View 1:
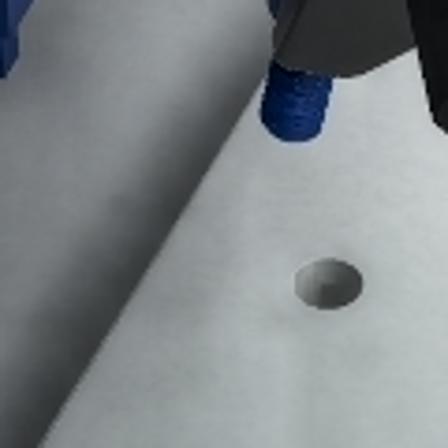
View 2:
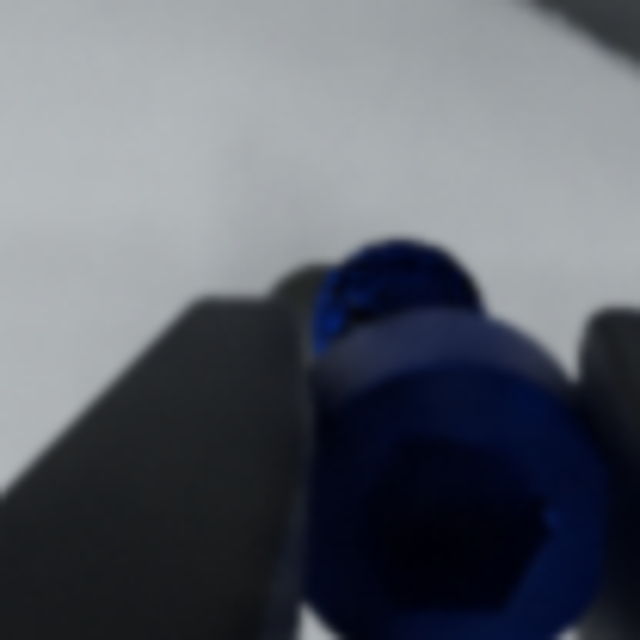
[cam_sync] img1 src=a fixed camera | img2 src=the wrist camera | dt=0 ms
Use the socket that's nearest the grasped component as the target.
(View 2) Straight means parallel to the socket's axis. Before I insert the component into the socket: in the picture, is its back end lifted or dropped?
Dropped
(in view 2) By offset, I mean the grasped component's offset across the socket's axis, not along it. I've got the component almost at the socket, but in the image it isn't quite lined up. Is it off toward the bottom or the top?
top
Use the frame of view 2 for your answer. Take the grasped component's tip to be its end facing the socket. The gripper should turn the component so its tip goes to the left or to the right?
So the tip goes to the left.
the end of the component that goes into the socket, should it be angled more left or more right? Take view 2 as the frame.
left
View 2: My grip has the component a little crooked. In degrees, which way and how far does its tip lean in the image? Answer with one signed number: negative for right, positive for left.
-5°
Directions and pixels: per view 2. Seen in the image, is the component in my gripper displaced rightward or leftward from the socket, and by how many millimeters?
Leftward, 1.2 mm
